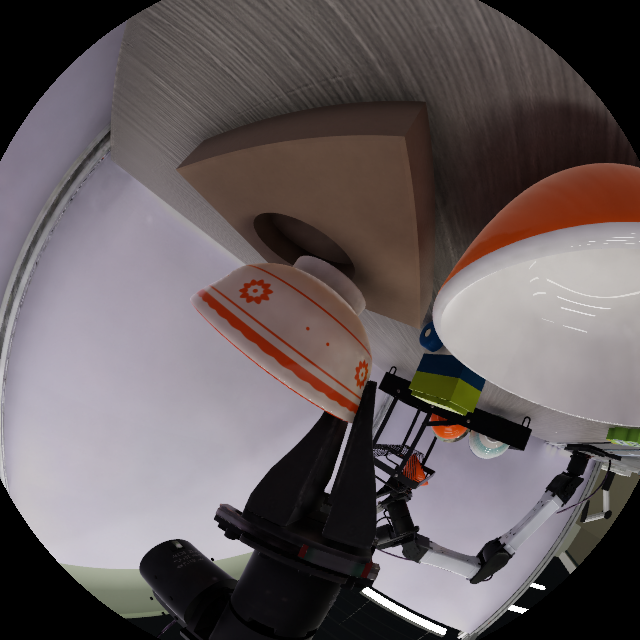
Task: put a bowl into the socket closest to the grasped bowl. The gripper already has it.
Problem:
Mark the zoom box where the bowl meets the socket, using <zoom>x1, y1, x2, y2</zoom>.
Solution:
<zoom>120, 120, 450, 450</zoom>
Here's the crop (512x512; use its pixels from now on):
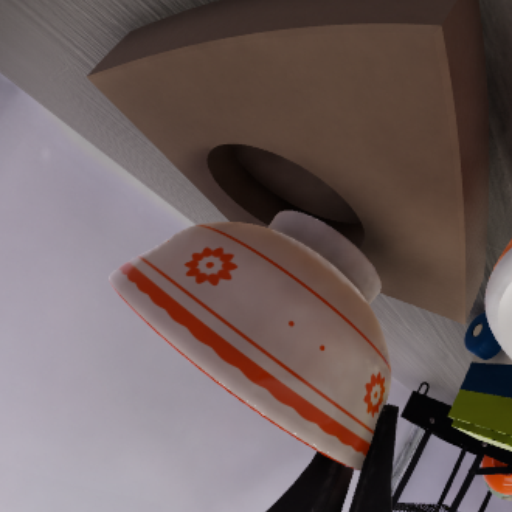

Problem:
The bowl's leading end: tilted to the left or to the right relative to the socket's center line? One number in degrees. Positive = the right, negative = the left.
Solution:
8

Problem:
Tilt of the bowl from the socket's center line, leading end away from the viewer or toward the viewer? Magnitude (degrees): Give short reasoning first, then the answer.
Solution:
If it were straight, the bowl would be seen about 72° from end-on
It's seen about 71° from end-on
Its tail end leans 72 - 71 = 1° toward the viewer, so its leading end points away from the viewer
So: 1° away

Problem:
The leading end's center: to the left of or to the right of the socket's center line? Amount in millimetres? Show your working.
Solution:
Leading end at (327, 253), socket at (283, 203)
Gap along the axis ≈ 9.4 mm
Pushed straight in, it lands at (338, 234)
Its miss has a component of 63.5 px to the right
Scale that way ≈ 2.5 px/mm
Offset = 63.5 / 2.5 = 25.4 mm
So: 25.4 mm right
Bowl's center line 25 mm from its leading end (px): (290, 303)
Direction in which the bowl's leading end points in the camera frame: [0.58, -0.79, 0.19]
